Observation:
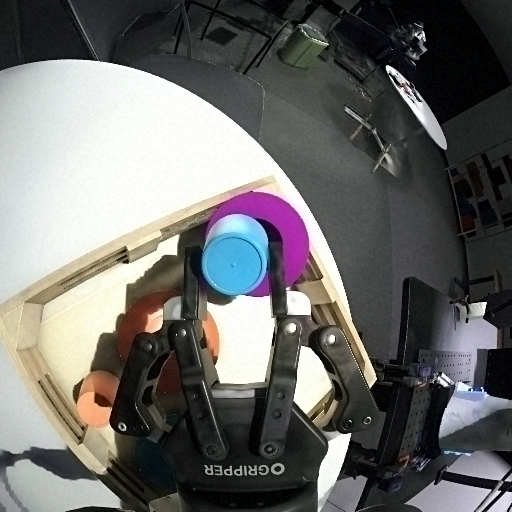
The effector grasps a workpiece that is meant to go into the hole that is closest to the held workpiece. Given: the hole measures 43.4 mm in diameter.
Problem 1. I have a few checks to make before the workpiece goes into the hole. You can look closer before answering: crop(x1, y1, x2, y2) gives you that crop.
crop(170, 160, 310, 300)
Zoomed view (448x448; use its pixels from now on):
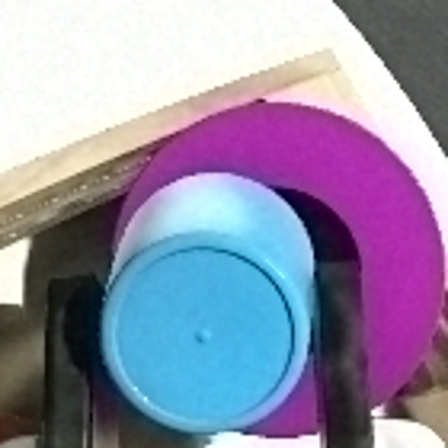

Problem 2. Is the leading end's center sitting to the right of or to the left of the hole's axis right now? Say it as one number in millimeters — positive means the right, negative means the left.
-7.9

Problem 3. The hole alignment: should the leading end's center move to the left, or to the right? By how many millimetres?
7.9 mm right

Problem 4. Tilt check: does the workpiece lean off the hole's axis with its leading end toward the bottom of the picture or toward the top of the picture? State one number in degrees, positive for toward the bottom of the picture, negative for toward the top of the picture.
-3

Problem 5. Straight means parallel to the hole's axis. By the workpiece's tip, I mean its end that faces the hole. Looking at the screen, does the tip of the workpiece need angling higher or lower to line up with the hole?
Lower

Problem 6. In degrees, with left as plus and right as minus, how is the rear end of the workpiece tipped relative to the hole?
-9°

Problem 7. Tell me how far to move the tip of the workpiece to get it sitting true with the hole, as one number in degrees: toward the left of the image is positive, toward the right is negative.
-9°

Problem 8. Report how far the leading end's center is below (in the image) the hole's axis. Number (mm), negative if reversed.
-4.7

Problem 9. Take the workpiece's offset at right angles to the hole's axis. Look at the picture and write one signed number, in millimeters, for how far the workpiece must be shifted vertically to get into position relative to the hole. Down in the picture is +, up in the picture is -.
+4.7 mm
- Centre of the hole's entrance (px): (273, 274)
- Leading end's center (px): (215, 272)
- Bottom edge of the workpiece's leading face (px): (216, 367)
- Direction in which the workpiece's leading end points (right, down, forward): [-0.04, -0.22, 0.98]
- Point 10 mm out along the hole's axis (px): (268, 280)

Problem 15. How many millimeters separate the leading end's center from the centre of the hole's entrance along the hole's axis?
Can't tell exactly when looking along the axis: roughly 24 to 45 mm. A side view would help.
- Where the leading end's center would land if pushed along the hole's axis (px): (241, 255)
